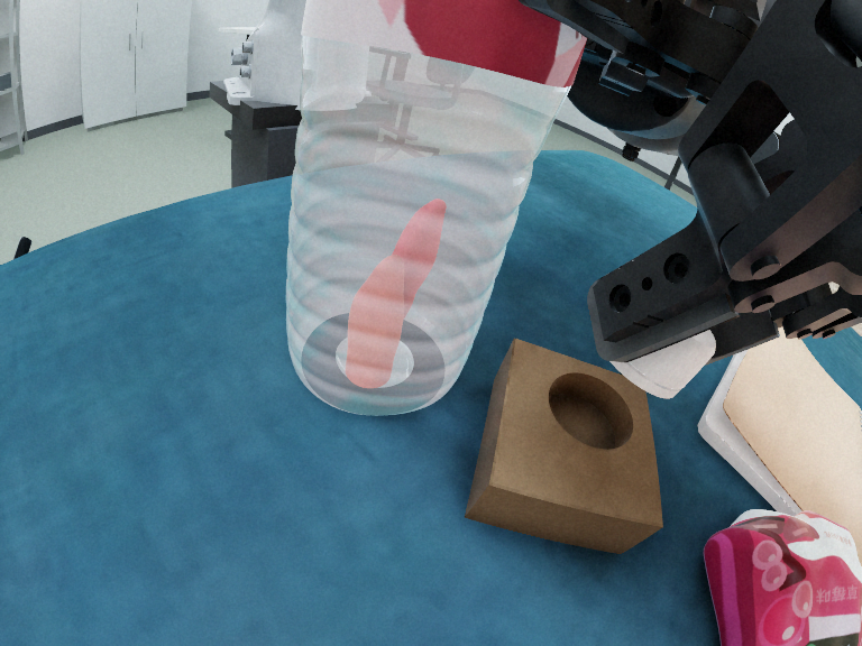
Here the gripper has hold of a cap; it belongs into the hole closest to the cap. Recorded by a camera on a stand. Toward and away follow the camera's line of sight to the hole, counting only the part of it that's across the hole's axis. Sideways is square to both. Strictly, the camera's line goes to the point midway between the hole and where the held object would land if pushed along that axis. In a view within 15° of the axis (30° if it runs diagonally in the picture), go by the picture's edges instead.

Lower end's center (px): (635, 359)
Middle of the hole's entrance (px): (592, 409)
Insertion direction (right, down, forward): [-0.21, 0.74, 0.64]
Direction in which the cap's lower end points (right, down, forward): [-0.39, 0.72, 0.57]
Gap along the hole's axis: 27 mm
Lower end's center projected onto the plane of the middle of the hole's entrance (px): (594, 414)
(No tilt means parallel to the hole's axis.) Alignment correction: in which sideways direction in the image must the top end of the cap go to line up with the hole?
Left
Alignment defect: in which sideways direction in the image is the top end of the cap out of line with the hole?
Right
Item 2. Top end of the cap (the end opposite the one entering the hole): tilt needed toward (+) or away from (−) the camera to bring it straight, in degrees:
9°
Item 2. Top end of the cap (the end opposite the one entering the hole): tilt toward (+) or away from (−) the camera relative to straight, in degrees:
-9°
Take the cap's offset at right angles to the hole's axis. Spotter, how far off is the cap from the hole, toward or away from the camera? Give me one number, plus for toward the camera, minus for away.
+1 mm
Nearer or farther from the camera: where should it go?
farther
